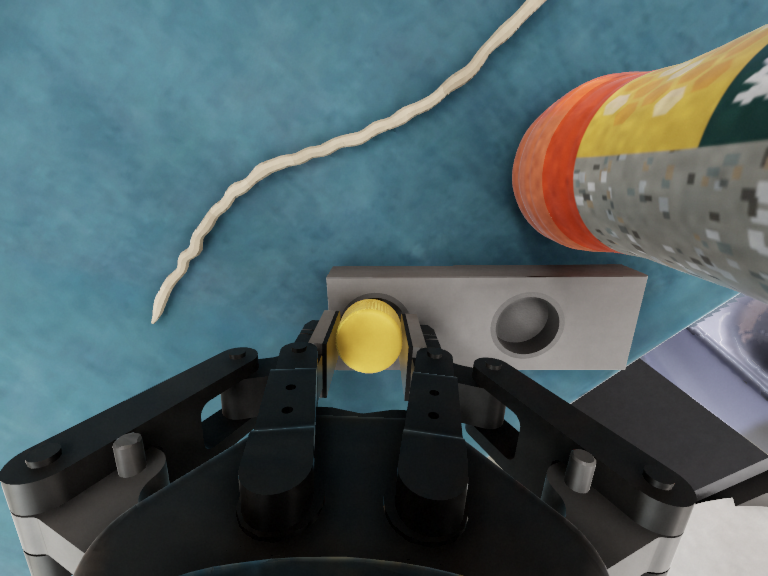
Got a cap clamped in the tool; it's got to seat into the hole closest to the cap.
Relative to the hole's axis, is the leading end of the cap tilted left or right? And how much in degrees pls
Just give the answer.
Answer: 0°

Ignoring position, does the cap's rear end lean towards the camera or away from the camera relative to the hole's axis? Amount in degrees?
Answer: 10° towards

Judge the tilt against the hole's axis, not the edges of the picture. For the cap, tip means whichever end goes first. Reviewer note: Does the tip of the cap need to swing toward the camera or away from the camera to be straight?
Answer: The tip needs to swing 10° toward the camera.
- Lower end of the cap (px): [370, 329]
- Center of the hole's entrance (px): [375, 327]
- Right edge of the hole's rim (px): [406, 330]
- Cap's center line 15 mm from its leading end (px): [369, 338]
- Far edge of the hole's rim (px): [372, 354]
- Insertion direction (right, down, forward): [0.02, -0.32, 0.95]
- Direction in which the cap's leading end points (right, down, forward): [-0.01, -0.15, 0.99]
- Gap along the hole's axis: 3.5 mm
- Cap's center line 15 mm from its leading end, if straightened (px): [368, 344]
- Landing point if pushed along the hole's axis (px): [370, 326]
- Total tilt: 10°
